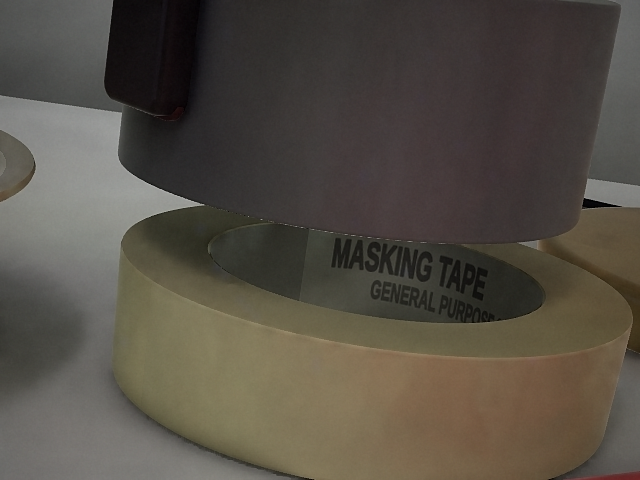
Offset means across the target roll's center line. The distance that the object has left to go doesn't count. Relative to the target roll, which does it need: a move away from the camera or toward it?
toward

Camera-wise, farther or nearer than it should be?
Farther

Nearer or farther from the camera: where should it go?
nearer

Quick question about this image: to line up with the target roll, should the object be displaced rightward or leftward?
It should be displaced rightward.
